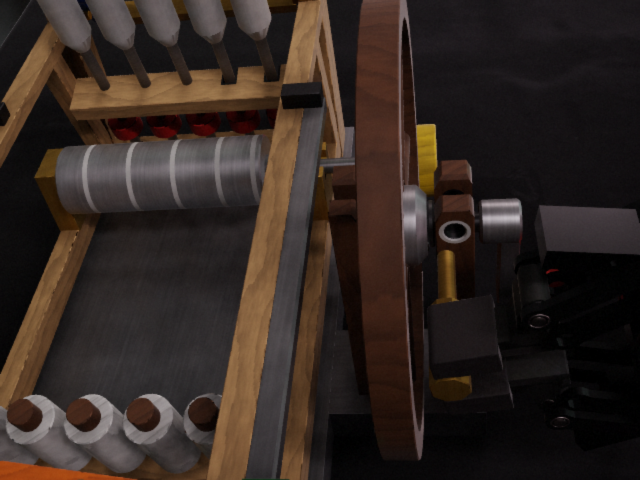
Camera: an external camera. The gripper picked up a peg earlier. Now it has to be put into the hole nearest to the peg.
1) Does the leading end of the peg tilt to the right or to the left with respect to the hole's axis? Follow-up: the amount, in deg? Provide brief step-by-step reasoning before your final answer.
Leading end at (445,253)
30 mm back along its center line: (448,338)
If it were straight, that would be at (448,337)
The difference has a component of 0.3 px to the right
At about 3.84 px/mm, that's 0.3 / 3.84 = 0.1 mm
Its tail end leans asin(0.1 / 30) = 0° that way
Answer: 0°
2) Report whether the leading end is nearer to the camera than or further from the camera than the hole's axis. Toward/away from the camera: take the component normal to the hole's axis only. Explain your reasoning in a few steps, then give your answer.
Leading end at (445,253), hole at (454,231)
Gap along the axis ≈ 1.6 mm
Pushed straight in, it lands at (445,249)
Its miss has a component of 17.4 px further from the camera
Scale that way ≈ 2.4 px/mm
Offset = 17.4 / 2.4 = 7.2 mm
Answer: Further
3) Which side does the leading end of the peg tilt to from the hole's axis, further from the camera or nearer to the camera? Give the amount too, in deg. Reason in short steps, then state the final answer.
If it were straight, the peg would be seen about 48° from end-on
It's seen about 48° from end-on
Its tail end leans 48 - 48 = 0°
Answer: 0°
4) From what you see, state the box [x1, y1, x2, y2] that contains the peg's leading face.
[437, 247, 454, 259]
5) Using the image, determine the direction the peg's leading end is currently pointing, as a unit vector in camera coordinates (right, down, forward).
[0.08, -0.74, 0.67]
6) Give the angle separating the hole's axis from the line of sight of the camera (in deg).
46°
